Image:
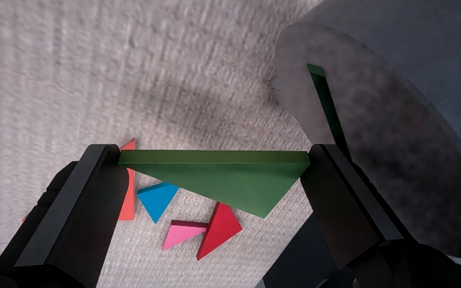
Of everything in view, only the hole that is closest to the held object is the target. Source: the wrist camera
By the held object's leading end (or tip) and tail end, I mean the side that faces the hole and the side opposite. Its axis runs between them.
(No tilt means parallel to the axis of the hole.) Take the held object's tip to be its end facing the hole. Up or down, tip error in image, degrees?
Down 10°

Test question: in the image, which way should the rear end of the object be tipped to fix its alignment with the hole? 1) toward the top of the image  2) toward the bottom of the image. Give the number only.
2

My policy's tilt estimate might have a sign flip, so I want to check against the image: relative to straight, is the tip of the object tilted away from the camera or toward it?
The tip is tilted toward the camera.
